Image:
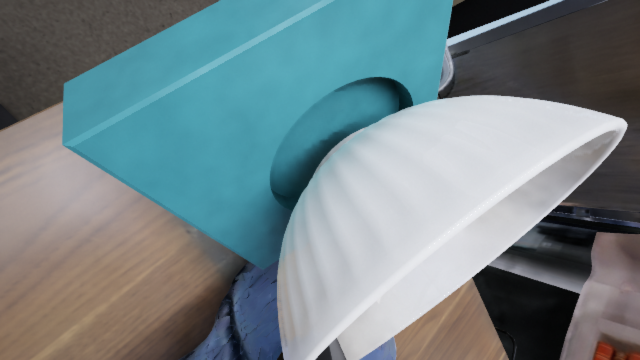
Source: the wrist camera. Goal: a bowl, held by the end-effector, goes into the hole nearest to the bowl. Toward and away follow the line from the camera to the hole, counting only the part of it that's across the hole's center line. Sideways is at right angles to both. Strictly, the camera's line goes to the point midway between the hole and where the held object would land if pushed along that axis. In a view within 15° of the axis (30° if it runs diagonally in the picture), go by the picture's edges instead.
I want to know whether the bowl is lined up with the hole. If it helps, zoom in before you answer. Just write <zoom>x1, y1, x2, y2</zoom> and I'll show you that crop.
<zoom>230, 0, 540, 310</zoom>
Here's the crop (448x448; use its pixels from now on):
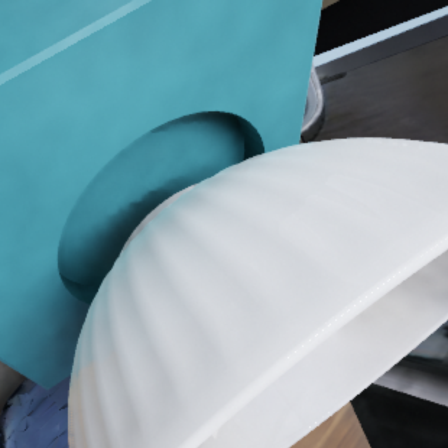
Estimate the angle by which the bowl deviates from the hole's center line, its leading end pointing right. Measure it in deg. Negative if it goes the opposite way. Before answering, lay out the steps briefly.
Leading end at (183, 247)
50 mm back along its center line: (283, 357)
If it were straight, that would be at (280, 359)
The difference has a component of 3.5 px right
At about 3.48 px/mm, that's 3.5 / 3.48 = 1.0 mm
Its rear end leans asin(1.0 / 50) = 1° that way, so its leading end points left
Answer: -1
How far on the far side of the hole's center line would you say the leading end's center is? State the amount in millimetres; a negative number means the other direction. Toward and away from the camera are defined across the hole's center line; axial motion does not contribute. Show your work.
Leading end at (183, 247), hole at (169, 225)
Gap along the axis ≈ 2.0 mm
Pushed straight in, it lands at (180, 243)
Its miss has a component of 21.1 px farther from the camera
Scale that way ≈ 1.54 px/mm
Offset = 21.1 / 1.54 = 13.7 mm
Answer: 13.7
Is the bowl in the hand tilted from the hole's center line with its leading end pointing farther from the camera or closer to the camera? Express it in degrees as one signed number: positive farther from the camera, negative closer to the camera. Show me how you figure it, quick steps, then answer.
If it were straight, the bowl would be seen about 60° from end-on
It's seen about 59° from end-on
Its rear end leans 60 - 59 = 1° closer to the camera, so its leading end points farther from the camera
Answer: 1
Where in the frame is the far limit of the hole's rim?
(203, 265)
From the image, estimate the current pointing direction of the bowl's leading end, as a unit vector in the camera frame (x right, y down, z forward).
[-0.50, -0.66, 0.56]
